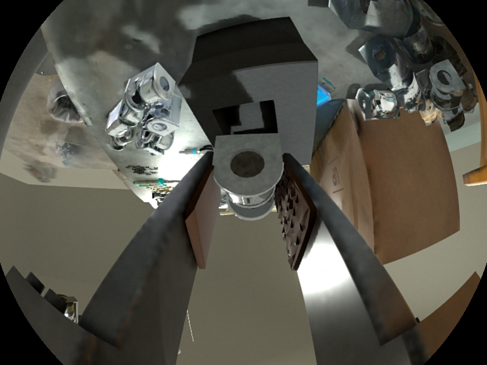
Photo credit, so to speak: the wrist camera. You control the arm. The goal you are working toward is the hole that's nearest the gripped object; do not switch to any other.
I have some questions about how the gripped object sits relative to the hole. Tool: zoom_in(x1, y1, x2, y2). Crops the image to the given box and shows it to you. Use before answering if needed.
zoom_in(140, 50, 350, 260)
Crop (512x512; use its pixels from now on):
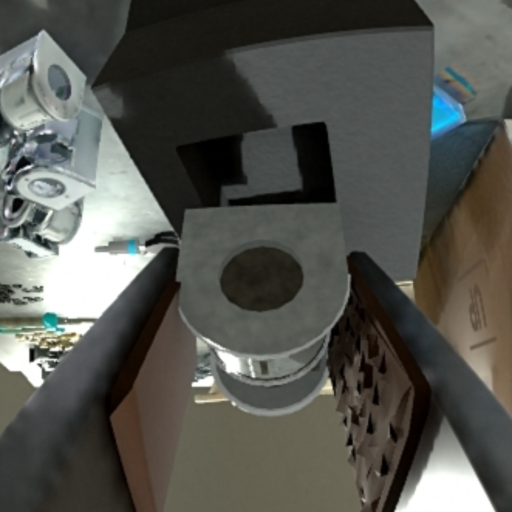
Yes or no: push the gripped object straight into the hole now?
No. Turn the gripped object 8.8° anticlockwise, as seen from its back end. Then slide it straight in.
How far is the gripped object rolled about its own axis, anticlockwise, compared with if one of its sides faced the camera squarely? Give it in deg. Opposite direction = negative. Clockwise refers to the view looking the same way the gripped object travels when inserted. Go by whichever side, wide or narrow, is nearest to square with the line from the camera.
3.1
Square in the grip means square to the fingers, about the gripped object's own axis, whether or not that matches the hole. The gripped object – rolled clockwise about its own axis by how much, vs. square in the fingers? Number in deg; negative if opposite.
-5.3
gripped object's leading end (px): (267, 262)
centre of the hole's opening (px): (267, 197)
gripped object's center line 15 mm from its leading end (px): (267, 324)
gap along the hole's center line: 19 mm
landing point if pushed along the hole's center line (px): (268, 198)
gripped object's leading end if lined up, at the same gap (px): (266, 261)
